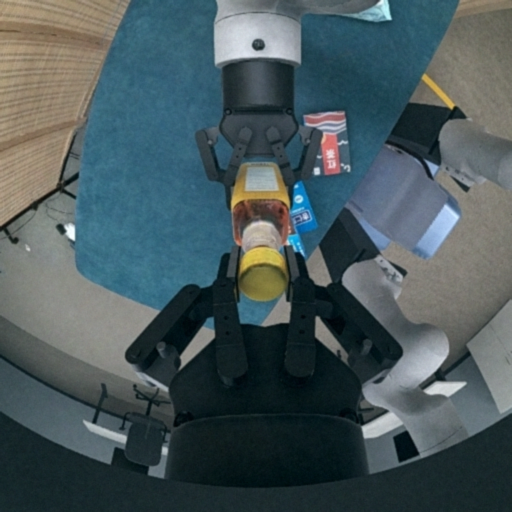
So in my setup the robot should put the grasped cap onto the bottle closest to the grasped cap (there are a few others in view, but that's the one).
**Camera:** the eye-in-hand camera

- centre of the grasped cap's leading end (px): x=262, y=265
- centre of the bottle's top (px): x=262, y=256
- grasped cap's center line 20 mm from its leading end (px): x=263, y=284
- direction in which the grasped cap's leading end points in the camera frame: [0.00, -0.57, 0.82]
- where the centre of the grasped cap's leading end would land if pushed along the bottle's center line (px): x=262, y=249
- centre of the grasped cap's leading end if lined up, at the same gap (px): x=262, y=272
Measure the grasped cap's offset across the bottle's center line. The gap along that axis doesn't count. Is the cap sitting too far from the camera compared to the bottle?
No
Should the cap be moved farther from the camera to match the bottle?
Yes
